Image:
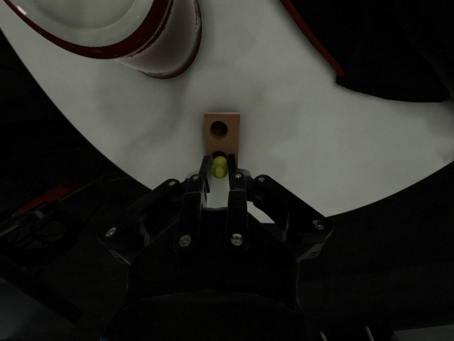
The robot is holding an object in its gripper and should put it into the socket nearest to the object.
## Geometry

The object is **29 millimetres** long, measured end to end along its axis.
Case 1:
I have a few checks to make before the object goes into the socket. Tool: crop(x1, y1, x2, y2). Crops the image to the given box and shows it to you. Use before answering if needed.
crop(160, 120, 260, 220)
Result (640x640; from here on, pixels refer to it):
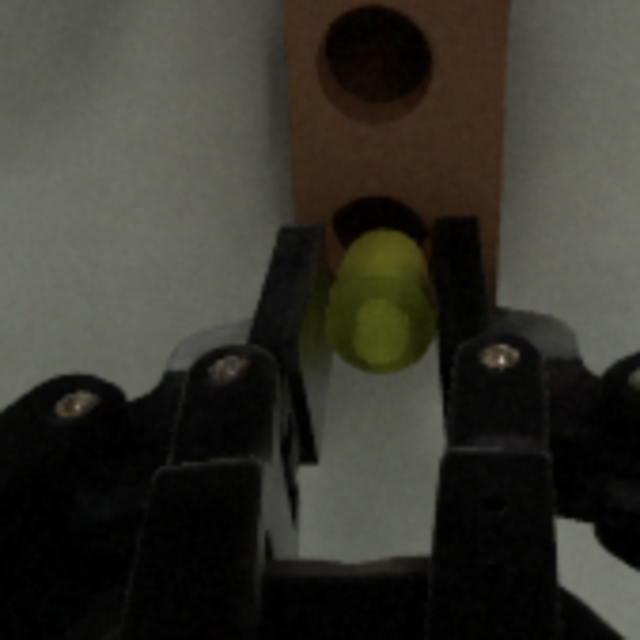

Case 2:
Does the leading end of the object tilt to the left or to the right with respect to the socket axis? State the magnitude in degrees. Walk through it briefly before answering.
Leading end at (385, 268)
20 mm back along its center line: (381, 315)
If it were straight, that would be at (380, 313)
The difference has a component of 1.2 px to the right
At about 6.04 px/mm, that's 1.2 / 6.04 = 0.2 mm
Its rear end leans asin(0.2 / 20) = 1° that way, so its leading end points to the left
Answer: 1° left

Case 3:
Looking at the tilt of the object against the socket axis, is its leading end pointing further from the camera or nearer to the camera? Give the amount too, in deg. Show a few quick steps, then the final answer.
If it were straight, the object would be seen about 22° from end-on
It's seen about 23° from end-on
Its rear end leans 23 - 22 = 1° further from the camera, so its leading end points nearer to the camera
Answer: 1° nearer

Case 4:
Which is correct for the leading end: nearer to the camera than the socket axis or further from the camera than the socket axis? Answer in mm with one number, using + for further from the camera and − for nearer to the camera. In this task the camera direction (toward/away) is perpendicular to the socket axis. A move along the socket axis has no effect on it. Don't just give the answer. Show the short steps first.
Leading end at (385, 268), socket at (376, 248)
Gap along the axis ≈ 2.5 mm
Pushed straight in, it lands at (385, 263)
Its miss has a component of 13.8 px further from the camera
Scale that way ≈ 5.0 px/mm
Offset = 13.8 / 5.0 = 2.8 mm
Answer: 2.8
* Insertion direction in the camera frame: [0.00, -0.43, 0.90]
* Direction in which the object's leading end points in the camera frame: [-0.01, -0.44, 0.90]
